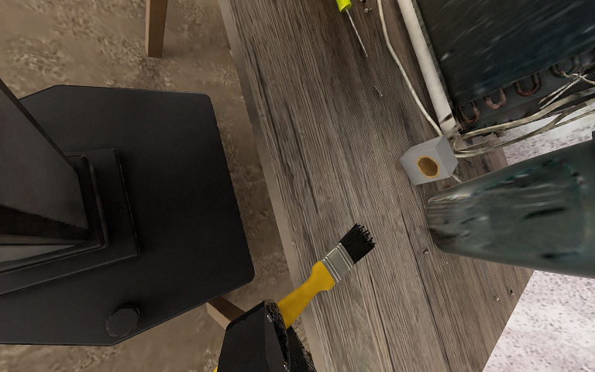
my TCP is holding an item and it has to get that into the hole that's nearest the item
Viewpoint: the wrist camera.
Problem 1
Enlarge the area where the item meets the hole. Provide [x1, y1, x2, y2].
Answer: [250, 70, 490, 310]
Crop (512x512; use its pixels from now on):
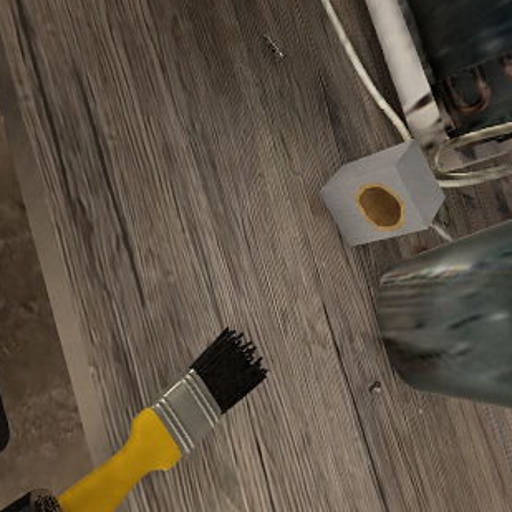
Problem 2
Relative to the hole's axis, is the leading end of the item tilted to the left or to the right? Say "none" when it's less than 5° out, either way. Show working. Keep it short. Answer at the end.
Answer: Leading end at [247, 350]
50 mm back along its center line: [175, 420]
If it were straight, that would be at [189, 426]
The difference has a component of 15.2 px to the left
At about 2.53 px/mm, that's 15.2 / 2.53 = 6.0 mm
Its back end leans asin(6.0 / 50) = 7° that way, so its leading end points to the right
Answer: Right
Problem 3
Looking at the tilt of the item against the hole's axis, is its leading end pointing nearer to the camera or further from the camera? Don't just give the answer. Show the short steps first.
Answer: Leading end at [247, 350]
50 mm back along its center line: [175, 420]
If it were straight, that would be at [189, 426]
The difference has a component of 6.4 px further from the camera
At about 1.13 px/mm, that's 6.4 / 1.13 = 5.7 mm
Its back end leans asin(5.7 / 50) = 7° that way, so its leading end points nearer to the camera
Answer: Nearer
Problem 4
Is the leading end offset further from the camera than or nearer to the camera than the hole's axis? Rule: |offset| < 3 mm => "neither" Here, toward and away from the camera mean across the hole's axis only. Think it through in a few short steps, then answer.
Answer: Leading end at [247, 350], hole at [380, 206]
Gap along the axis ≈ 176.0 mm
Pushed straight in, it lands at [373, 187]
Its miss has a component of 13.0 px nearer to the camera
Scale that way ≈ 1.36 px/mm
Offset = 13.0 / 1.36 = 9.6 mm
Answer: Nearer
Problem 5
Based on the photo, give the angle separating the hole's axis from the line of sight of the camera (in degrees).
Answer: 32
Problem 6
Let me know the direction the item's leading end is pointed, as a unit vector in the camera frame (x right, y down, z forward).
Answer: [0.74, -0.51, 0.44]
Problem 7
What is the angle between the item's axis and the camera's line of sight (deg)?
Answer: 59
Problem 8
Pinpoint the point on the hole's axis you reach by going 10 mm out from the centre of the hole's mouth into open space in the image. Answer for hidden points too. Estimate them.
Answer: [376, 213]
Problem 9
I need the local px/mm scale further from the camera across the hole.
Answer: 1.3
